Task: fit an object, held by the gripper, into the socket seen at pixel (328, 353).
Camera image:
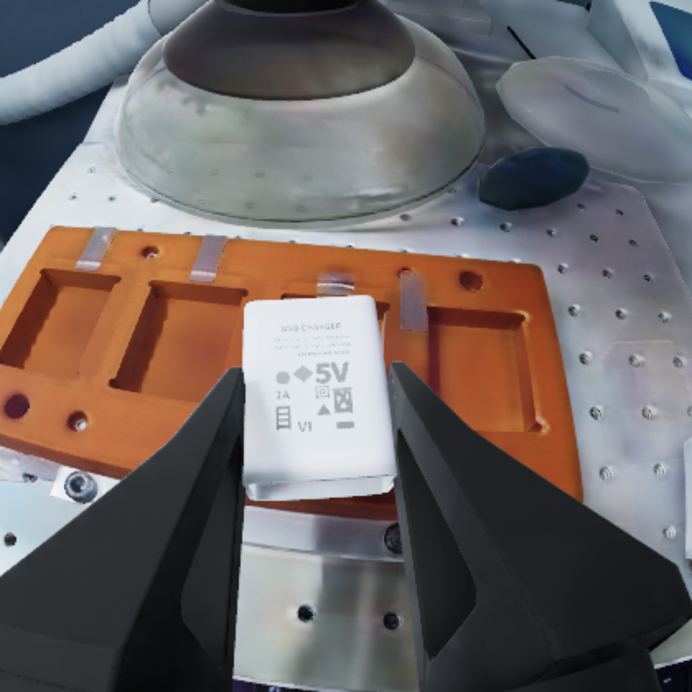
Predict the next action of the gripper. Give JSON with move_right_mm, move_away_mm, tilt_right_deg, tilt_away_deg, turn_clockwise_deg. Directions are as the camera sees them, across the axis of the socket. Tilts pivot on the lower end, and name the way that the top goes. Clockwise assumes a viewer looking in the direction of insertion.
{"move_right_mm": 3.3, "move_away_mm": 29.2, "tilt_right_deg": 0, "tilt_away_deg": 7, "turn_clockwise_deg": 10}
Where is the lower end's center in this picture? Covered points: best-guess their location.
(314, 414)
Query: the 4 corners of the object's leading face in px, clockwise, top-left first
(252, 341), (366, 335), (385, 493), (254, 501)
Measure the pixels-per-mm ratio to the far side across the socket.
2.6
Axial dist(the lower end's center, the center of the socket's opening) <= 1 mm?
no
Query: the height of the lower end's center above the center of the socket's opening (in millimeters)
15 mm
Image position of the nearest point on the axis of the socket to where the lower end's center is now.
(330, 326)
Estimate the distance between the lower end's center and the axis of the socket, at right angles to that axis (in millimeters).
29 mm
